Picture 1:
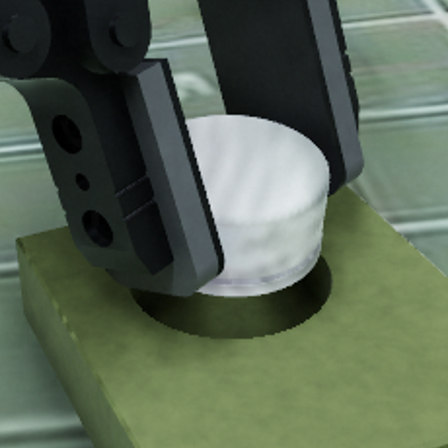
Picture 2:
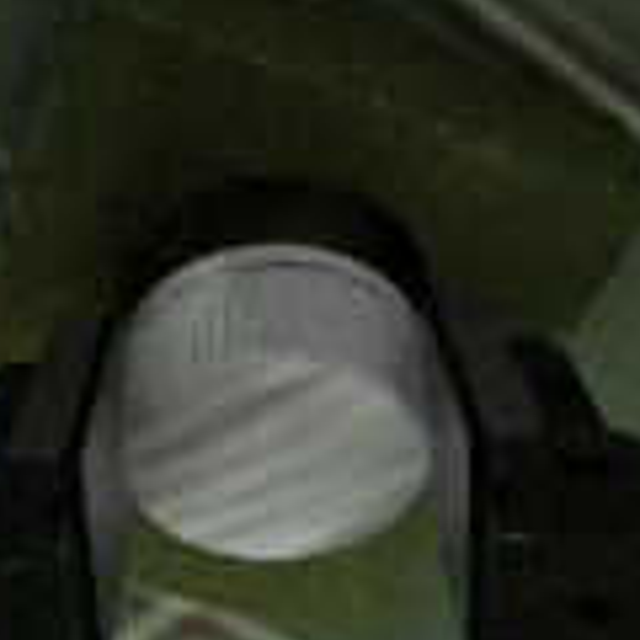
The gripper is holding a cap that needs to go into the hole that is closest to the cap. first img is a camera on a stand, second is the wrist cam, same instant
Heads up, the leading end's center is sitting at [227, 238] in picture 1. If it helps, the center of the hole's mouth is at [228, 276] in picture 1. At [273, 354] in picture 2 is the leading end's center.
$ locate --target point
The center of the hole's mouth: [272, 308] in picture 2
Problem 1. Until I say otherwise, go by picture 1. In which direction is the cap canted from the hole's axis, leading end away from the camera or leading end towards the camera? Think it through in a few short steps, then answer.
If it were straight, the cap would be seen about 56° from end-on
It's seen about 52° from end-on
Its back end leans 56 - 52 = 4° towards the camera, so its leading end points away from the camera
=> away
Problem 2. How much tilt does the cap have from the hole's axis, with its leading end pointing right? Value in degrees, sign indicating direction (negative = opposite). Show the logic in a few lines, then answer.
Leading end at [227, 238]
10 mm back along its center line: [230, 191]
If it were straight, that would be at [227, 189]
The difference has a component of 3.7 px right
At about 6.07 px/mm, that's 3.7 / 6.07 = 0.6 mm
Its back end leans asin(0.6 / 10) = 3° that way, so its leading end points left
=> -3
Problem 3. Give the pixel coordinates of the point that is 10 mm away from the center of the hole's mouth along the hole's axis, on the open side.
[228, 229]
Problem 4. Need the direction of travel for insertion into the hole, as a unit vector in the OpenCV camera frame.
[0.11, 0.84, 0.54]
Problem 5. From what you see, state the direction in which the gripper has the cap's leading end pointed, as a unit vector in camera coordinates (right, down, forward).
[0.06, 0.80, 0.60]
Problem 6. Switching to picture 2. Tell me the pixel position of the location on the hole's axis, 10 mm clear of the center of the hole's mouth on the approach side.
[275, 367]
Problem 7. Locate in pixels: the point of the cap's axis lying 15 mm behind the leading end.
[277, 461]
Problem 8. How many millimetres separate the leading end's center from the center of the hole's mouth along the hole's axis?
8.2 mm
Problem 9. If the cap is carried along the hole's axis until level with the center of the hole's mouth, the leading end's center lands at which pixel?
[270, 307]
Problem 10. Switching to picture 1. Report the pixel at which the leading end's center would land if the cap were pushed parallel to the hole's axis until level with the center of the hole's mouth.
[227, 276]
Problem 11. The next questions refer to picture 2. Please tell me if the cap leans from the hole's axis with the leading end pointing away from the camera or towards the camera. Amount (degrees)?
towards, 5 degrees
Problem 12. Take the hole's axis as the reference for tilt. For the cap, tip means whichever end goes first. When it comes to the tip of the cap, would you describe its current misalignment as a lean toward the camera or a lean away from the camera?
Toward
